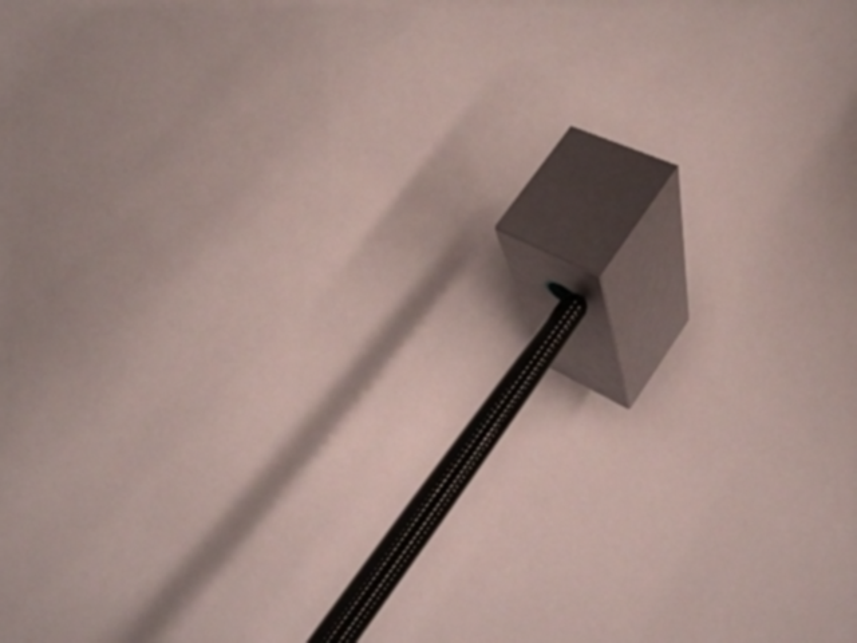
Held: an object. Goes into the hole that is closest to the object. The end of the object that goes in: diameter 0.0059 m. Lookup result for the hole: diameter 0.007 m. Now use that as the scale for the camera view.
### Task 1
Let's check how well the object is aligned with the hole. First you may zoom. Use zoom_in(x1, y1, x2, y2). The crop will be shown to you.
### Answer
zoom_in(500, 240, 660, 400)
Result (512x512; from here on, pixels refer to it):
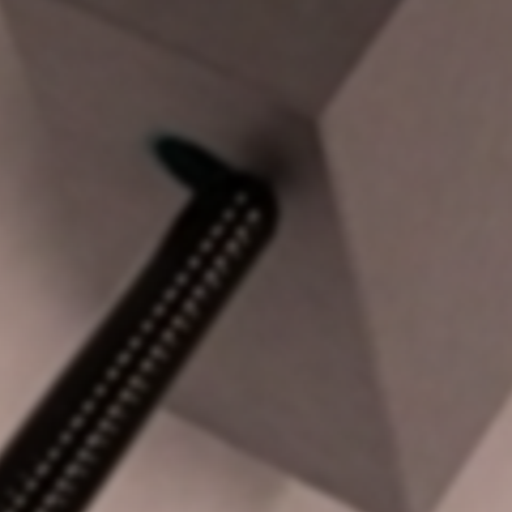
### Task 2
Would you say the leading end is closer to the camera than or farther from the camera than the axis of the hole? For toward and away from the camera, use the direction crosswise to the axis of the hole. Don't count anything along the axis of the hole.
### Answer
closer
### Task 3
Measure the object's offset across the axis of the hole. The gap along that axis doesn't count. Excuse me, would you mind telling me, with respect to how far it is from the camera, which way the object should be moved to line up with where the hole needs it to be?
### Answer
Farther from the camera
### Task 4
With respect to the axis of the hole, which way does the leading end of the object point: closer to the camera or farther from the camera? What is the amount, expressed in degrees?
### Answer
4 degrees farther
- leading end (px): (258, 182)
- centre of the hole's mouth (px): (203, 173)
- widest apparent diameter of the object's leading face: 81 px
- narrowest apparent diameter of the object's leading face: 35 px
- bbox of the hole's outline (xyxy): [154, 136, 252, 210]
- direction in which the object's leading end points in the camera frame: [0.58, -0.74, 0.33]
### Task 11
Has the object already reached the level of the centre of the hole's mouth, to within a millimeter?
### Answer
yes
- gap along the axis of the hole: 0.1 mm
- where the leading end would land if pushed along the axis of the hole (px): (259, 181)
